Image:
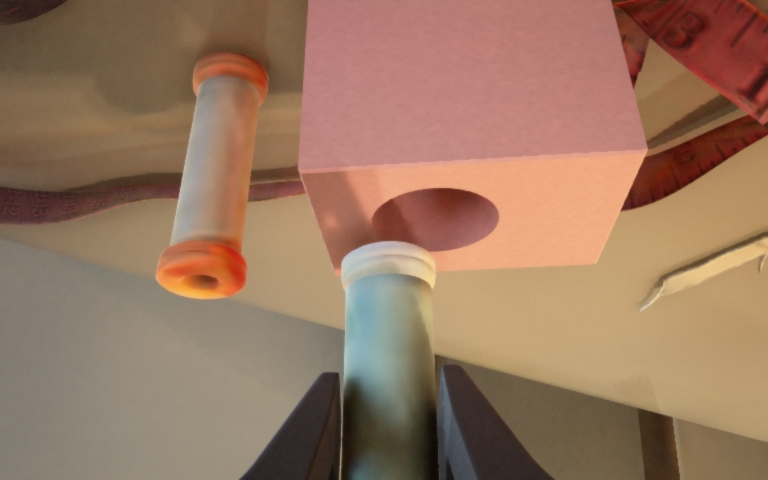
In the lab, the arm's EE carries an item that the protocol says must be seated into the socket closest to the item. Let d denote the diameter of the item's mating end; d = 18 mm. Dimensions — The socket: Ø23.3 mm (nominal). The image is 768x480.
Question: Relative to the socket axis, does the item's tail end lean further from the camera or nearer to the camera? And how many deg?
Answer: 0°

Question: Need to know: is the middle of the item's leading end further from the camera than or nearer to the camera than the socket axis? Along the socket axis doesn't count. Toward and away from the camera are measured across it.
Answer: Further
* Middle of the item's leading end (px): (388, 260)
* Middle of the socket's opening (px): (434, 222)
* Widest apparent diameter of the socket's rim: 128 px
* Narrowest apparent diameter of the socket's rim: 63 px
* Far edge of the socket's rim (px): (434, 251)
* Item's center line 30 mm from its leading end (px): (389, 416)
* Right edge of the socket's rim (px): (499, 220)
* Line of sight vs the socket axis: 60°
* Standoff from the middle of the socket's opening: 2.8 mm
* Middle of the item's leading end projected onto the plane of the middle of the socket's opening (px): (388, 247)
